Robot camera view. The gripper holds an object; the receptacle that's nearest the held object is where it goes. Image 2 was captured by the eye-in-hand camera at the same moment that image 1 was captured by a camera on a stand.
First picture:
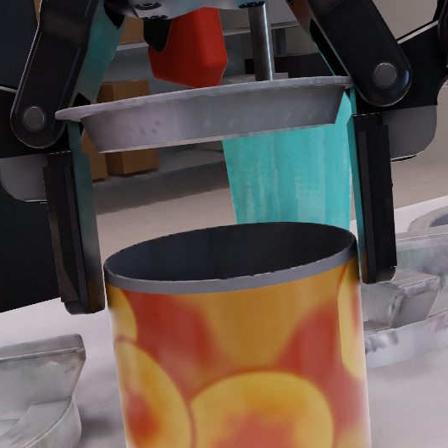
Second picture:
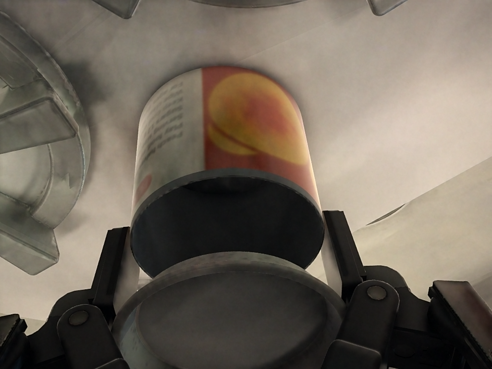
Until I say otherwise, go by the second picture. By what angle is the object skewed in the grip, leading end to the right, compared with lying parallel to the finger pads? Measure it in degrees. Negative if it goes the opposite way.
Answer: 0
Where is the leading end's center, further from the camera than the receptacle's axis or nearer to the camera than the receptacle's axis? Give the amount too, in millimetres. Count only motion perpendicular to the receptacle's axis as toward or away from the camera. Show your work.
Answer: The second picture: leading end at (232, 319), receptacle at (228, 244)
The first picture: leading end at (215, 138), receptacle at (228, 249)
Let g be the gap along the axis, d the offset away from the second picture's camera, and s the offset to the right in the second picture
s ≈ -0.3 mm
In the second picture it looks 21.4 mm out along the axis: 0.79 g + 0.62 d = 21.4
In the first picture it looks 25.5 mm out along the axis: 0.98 g - 0.2 d - 0.02 s = 25.5
Solving: g = 26.2 mm, d = 1.1 mm
=> 1.1 mm further
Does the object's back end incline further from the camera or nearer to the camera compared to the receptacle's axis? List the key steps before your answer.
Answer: Leading end at (232, 319)
10 mm back along its center line: (233, 350)
If it were straight, that would be at (234, 352)
The difference has a component of 2.1 px nearer to the camera
At about 1.74 px/mm, that's 2.1 / 1.74 = 1.2 mm
Its back end leans asin(1.2 / 10) = 7° that way, so its leading end points further from the camera
=> nearer
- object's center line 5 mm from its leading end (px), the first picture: (213, 116)
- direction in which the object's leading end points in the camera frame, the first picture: [0.11, 0.95, 0.29]
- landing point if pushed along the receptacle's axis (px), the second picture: (227, 247)
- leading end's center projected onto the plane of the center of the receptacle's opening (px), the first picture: (227, 250)
